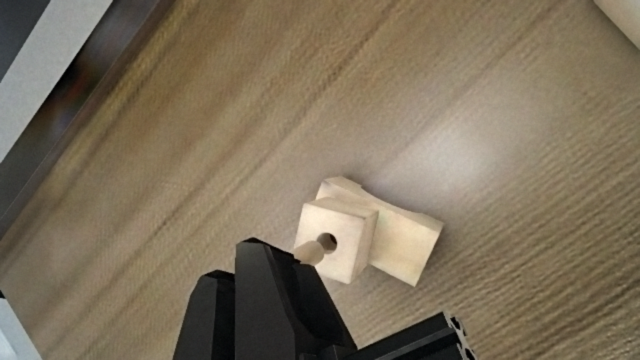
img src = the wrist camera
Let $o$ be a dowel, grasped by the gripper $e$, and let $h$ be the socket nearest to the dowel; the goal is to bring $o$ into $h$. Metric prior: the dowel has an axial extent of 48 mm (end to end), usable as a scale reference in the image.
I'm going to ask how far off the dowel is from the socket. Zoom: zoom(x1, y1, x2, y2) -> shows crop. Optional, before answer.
zoom(280, 190, 380, 290)
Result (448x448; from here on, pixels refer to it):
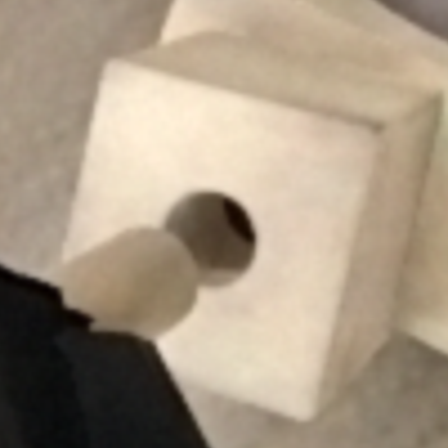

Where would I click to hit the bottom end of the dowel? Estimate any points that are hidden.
[150, 277]

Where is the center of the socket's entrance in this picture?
[208, 239]

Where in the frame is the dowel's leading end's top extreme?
[150, 224]

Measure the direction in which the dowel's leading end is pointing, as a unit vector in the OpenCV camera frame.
[0.36, -0.07, 0.93]

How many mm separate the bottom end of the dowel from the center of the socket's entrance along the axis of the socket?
21.7 mm

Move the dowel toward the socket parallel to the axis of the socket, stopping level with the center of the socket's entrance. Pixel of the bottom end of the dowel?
[231, 226]

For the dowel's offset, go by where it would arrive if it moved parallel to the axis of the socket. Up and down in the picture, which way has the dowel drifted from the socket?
Up
